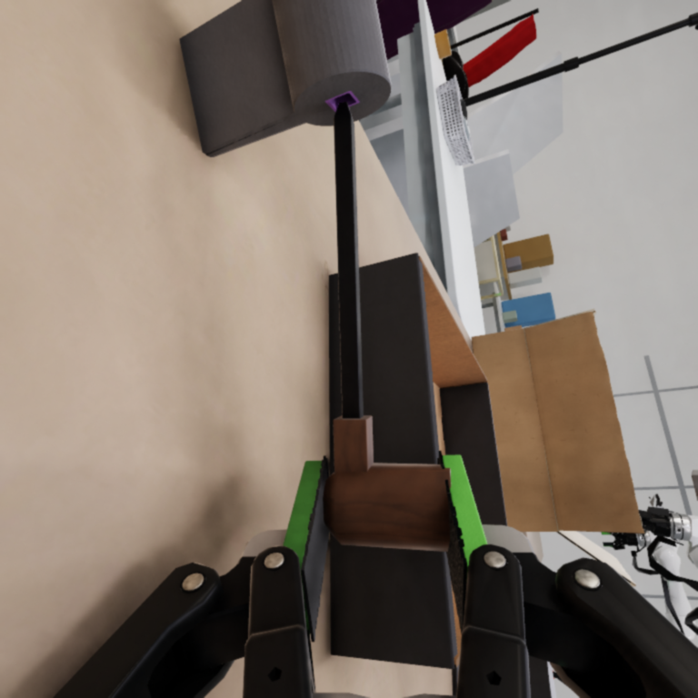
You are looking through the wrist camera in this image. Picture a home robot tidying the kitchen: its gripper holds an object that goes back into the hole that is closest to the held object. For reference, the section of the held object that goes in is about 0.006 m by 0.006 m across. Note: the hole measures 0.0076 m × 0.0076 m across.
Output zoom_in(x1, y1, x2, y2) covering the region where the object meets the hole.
zoom_in(280, 70, 410, 200)
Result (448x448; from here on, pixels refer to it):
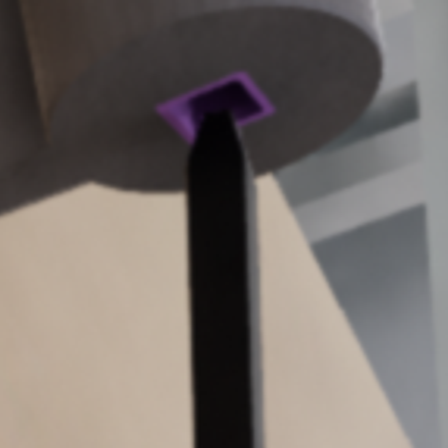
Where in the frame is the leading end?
(219, 116)
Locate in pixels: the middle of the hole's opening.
(216, 109)
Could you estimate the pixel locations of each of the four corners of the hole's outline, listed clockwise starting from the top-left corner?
(166, 107), (237, 78), (265, 111), (196, 138)
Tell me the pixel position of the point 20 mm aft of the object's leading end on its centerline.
(225, 317)
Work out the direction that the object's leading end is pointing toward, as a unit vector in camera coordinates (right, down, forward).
[-0.03, -1.00, 0.03]
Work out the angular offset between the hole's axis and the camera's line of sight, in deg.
64°
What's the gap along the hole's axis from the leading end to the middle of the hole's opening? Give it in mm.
0.6 mm
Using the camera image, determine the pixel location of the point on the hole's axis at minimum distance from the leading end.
(217, 115)
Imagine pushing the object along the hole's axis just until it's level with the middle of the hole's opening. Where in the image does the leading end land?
(218, 110)
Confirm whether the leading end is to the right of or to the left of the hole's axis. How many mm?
Right, 0.2 mm
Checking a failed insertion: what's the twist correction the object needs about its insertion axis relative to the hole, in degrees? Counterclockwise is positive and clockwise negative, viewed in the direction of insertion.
9°
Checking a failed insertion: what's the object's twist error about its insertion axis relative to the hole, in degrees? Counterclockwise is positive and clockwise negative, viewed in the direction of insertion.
-9°
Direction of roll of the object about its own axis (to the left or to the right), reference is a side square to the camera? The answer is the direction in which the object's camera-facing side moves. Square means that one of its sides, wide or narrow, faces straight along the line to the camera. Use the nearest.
Left
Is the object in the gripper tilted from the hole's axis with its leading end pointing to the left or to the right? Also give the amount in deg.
Right, 9°
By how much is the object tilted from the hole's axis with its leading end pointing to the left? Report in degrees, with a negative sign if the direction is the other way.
-9
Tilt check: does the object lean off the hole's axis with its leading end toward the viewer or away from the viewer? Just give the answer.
Away
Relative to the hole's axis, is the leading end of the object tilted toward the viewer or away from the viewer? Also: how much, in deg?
Away, 5°
